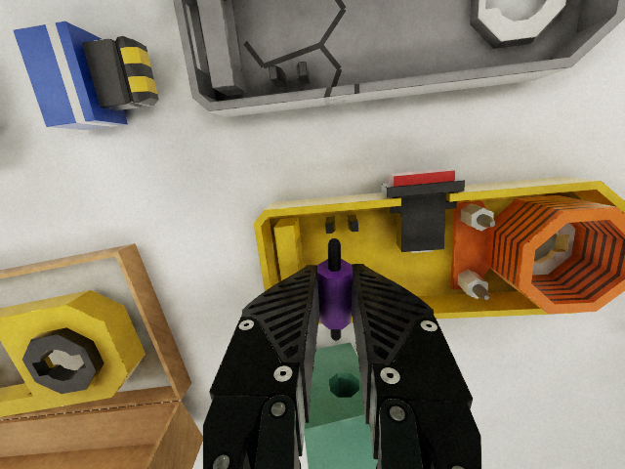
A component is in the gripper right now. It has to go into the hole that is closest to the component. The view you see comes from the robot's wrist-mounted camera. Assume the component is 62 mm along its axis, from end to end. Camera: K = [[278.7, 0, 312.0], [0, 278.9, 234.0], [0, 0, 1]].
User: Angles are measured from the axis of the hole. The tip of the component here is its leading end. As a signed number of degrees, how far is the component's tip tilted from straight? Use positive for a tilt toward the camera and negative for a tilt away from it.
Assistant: -12°

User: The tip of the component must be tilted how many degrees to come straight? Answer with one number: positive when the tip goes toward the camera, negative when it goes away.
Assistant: +12°

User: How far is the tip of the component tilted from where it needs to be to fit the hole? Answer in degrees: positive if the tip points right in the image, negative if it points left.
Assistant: -3°

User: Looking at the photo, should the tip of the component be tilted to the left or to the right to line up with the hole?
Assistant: To the right.

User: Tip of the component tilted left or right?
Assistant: Left

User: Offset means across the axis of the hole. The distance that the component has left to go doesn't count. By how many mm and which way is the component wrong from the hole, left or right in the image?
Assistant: 2.4 mm left

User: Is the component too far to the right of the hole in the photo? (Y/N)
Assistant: N

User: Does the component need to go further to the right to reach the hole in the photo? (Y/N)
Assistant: Y
